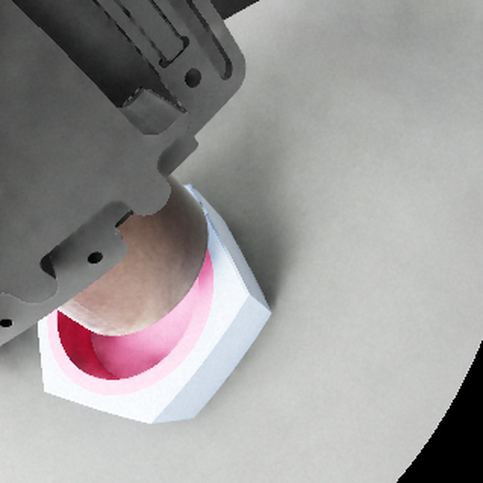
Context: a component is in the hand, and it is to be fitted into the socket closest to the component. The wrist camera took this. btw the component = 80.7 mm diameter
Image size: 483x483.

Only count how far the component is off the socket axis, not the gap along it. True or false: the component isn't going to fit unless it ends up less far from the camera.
False
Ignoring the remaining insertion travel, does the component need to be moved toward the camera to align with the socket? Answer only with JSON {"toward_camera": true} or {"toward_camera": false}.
{"toward_camera": false}
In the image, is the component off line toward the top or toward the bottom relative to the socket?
Toward the top
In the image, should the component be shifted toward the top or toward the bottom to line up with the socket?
Toward the bottom
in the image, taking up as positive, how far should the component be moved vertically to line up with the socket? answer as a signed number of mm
-20.2 mm
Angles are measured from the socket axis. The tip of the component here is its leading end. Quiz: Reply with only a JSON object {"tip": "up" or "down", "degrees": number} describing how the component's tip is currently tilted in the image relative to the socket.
{"tip": "down", "degrees": 7}
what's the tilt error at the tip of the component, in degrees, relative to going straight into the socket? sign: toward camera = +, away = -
+7°
